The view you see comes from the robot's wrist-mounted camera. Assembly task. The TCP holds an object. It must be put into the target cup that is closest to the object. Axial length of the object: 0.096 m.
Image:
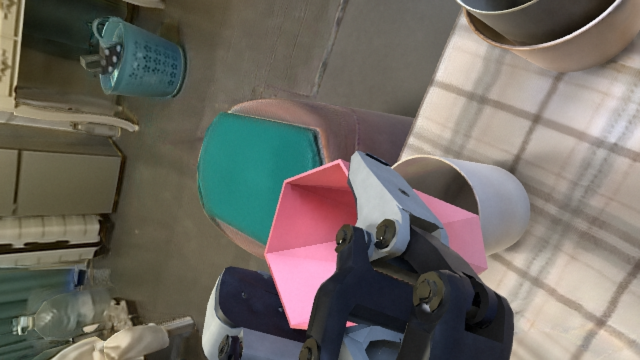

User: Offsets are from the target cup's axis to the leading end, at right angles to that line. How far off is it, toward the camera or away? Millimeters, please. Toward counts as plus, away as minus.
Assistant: +12.2 mm

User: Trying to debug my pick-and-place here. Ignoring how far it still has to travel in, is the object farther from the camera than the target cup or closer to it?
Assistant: Closer

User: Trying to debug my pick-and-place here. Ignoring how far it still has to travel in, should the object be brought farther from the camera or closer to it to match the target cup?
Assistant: Farther

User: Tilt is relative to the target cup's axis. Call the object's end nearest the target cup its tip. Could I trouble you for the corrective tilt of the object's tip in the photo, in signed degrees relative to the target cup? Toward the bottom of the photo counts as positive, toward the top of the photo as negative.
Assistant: -6°

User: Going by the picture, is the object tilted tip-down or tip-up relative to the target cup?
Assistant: tip-down

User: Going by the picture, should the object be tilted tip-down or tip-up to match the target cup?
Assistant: tip-up

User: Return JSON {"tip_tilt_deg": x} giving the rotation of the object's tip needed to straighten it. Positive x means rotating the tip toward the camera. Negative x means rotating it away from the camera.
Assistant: {"tip_tilt_deg": -3}

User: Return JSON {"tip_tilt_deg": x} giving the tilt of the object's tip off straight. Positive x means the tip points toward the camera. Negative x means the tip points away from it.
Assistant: {"tip_tilt_deg": 3}

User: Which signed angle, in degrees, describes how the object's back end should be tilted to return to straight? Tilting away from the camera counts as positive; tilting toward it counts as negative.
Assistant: -3°

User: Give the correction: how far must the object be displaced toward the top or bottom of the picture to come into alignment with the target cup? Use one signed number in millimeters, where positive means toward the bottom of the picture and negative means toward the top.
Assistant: -20.2 mm

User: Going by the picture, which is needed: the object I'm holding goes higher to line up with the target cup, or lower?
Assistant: higher

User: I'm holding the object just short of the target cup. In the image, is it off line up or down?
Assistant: down
